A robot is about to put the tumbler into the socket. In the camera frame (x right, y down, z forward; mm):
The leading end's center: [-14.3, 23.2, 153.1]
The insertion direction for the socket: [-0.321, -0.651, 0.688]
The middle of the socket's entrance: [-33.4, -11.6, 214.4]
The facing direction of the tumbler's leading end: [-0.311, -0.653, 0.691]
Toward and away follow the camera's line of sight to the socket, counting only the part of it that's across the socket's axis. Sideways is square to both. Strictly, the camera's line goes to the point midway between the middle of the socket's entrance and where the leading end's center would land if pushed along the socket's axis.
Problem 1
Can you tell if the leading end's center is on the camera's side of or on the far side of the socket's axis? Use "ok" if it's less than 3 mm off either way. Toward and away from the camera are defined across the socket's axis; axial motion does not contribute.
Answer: Camera's side
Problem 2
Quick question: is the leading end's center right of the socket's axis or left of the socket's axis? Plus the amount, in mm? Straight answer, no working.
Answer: Left, 1.4 mm
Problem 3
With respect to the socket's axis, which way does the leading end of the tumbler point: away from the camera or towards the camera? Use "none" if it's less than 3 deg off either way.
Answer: none
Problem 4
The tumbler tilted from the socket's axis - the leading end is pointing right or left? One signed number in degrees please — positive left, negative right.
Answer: -1
